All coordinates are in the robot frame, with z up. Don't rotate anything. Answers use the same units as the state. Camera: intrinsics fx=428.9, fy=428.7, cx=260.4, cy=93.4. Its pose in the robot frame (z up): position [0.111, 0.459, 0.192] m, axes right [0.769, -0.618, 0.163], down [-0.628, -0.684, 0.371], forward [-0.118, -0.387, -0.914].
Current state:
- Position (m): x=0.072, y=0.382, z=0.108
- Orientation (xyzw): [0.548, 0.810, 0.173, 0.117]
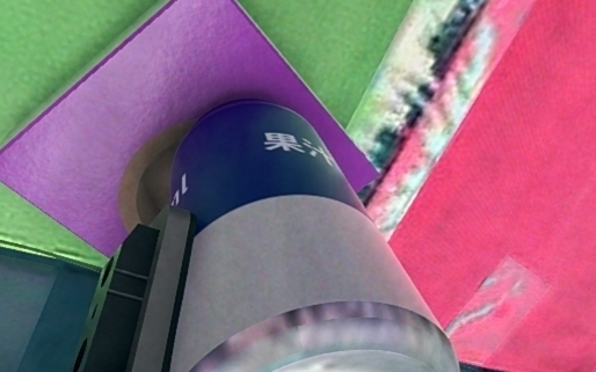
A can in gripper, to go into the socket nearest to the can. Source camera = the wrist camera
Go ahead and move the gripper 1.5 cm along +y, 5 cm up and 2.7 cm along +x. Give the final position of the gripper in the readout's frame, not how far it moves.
x=0.099, y=0.397, z=0.158

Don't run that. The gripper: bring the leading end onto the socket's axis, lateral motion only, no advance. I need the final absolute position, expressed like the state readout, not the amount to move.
x=0.049, y=0.376, z=0.108
